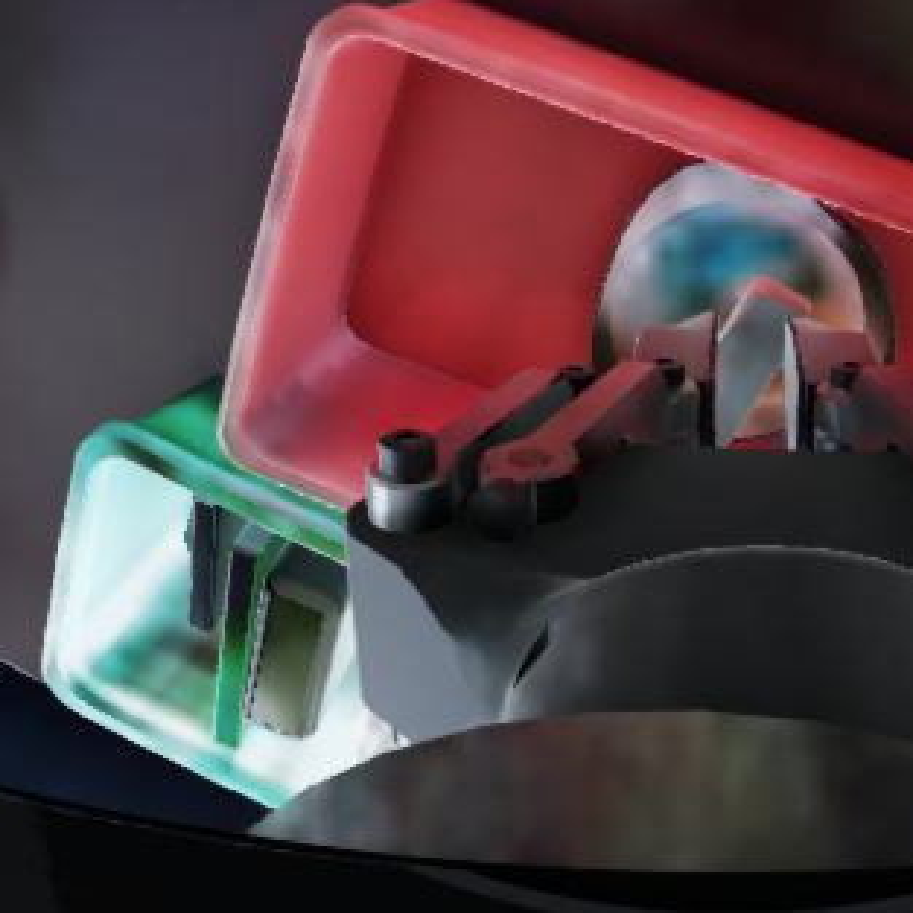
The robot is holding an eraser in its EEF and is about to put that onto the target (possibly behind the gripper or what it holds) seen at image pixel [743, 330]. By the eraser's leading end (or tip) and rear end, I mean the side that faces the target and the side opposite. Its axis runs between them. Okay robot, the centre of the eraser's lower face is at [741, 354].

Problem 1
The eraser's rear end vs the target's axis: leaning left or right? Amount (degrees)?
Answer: 0 degrees

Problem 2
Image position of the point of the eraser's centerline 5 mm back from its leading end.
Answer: [740, 366]

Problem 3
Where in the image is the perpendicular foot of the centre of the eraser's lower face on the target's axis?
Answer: [742, 356]

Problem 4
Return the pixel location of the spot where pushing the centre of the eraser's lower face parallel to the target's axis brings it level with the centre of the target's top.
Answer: [742, 329]
